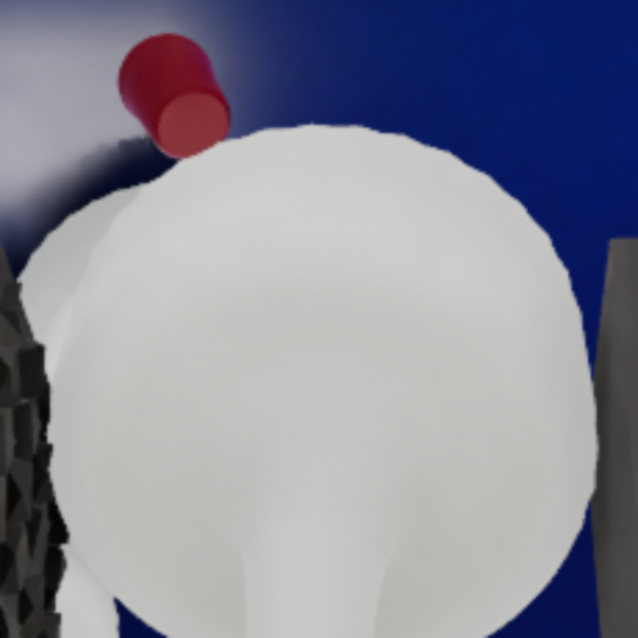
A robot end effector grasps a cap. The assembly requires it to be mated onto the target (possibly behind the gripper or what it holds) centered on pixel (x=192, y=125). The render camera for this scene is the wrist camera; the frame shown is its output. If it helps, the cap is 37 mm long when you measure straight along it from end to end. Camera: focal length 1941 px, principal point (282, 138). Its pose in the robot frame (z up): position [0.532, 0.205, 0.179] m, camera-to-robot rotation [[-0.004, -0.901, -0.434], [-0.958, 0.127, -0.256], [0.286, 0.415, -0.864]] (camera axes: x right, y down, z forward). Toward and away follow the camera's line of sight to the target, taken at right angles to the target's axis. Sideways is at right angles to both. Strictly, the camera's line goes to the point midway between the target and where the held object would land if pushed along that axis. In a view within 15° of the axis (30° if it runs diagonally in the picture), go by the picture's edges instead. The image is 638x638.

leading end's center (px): (325, 352)
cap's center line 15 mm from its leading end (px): (317, 489)
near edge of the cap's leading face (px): (213, 141)
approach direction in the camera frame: [-0.29, -0.41, 0.86]
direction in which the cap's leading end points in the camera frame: [0.05, -0.43, 0.90]
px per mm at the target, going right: 12.3
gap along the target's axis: 36.5 mm
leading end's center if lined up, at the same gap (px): (330, 354)
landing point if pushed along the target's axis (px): (188, 123)
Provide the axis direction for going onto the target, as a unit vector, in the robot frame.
[0.00, 0.00, -1.00]
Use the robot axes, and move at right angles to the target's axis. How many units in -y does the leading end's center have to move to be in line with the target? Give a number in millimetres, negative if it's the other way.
0.3
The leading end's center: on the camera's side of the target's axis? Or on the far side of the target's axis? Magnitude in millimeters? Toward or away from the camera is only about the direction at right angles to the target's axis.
0.4 mm to the camera's side
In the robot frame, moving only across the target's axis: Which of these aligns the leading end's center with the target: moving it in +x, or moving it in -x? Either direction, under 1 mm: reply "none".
none
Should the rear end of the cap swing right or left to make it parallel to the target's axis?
right
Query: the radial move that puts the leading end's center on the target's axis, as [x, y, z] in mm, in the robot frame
[-0.3, -0.3, 0.0]
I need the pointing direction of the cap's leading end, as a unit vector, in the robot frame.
[0.00, -0.33, -0.94]
